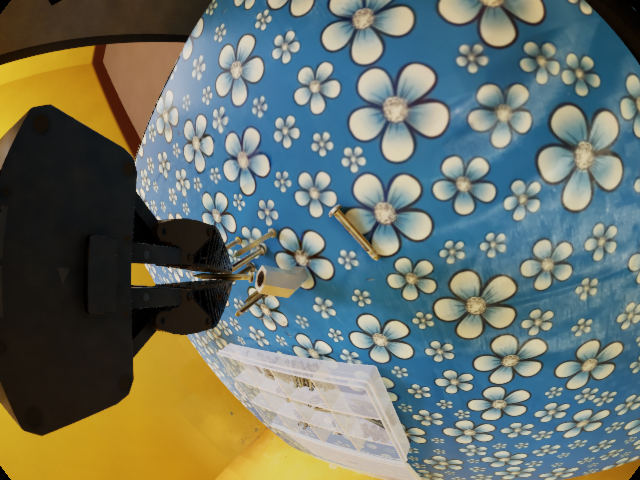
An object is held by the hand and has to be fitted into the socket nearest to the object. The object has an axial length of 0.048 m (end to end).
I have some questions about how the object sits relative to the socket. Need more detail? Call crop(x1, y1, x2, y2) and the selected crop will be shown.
crop(200, 230, 300, 330)
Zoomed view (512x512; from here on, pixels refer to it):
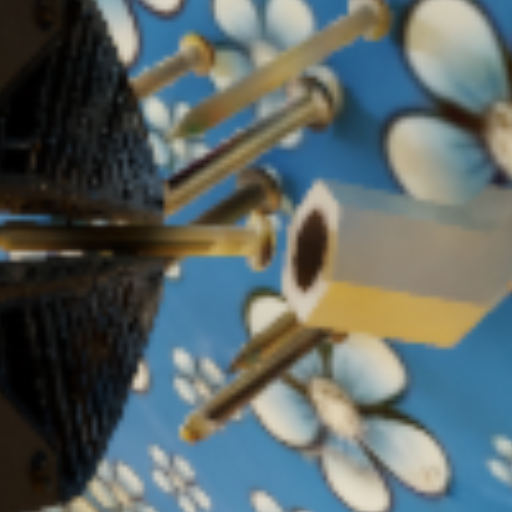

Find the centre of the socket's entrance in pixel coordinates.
(309, 250)

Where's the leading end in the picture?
(271, 241)

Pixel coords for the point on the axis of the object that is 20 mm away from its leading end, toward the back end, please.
(148, 239)

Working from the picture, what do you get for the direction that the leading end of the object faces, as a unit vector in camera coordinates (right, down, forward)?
[0.83, 0.07, 0.55]

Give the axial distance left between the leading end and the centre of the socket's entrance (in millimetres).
7.8

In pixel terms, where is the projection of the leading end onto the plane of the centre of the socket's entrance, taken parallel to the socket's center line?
(317, 250)

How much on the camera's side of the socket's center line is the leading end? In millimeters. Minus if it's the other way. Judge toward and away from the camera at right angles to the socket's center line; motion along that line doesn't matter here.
3.1

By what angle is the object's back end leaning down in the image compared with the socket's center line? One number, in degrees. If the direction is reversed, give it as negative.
9.4

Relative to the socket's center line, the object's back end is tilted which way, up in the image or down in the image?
Down

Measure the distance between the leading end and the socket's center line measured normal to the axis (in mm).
3.1
